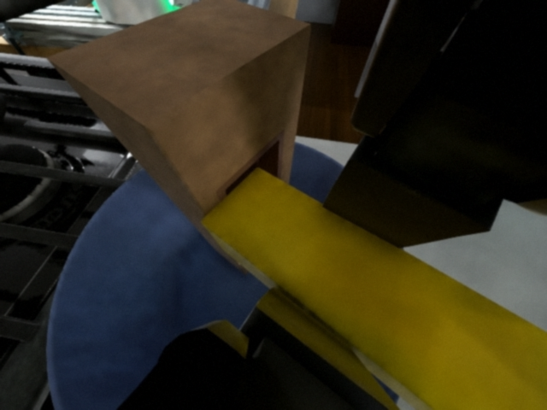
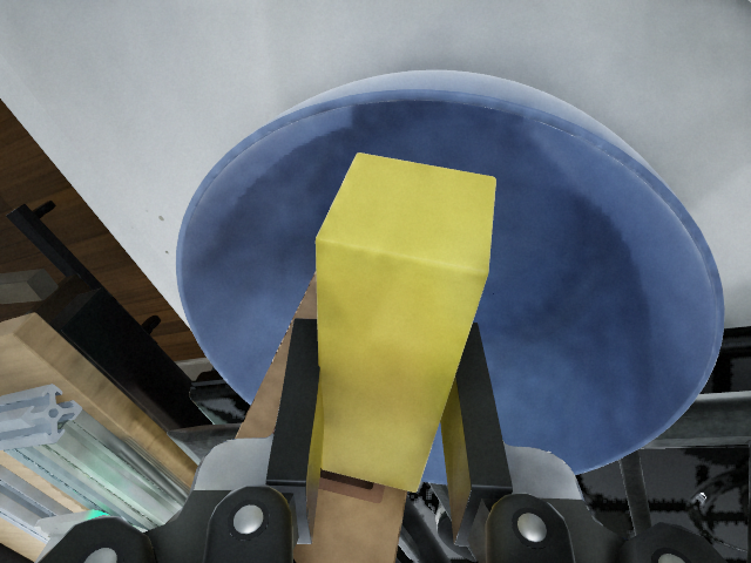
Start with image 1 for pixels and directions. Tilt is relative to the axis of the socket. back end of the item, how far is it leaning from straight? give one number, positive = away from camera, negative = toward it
-3.6°
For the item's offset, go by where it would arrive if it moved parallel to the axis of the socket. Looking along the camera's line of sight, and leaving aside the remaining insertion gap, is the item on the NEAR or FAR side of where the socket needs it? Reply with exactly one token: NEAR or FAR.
NEAR
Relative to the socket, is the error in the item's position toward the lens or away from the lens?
Toward the lens
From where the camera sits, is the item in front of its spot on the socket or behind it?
in front
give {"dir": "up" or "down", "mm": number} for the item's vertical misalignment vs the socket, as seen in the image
{"dir": "down", "mm": 12}
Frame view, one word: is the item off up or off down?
down
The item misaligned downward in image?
Yes
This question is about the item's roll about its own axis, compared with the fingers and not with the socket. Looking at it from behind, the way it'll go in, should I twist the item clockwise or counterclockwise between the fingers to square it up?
counterclockwise
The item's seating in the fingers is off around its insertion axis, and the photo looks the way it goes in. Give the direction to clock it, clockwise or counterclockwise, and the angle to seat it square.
counterclockwise, 12.0°
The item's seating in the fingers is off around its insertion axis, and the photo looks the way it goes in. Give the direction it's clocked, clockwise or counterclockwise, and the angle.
clockwise, 12.0°
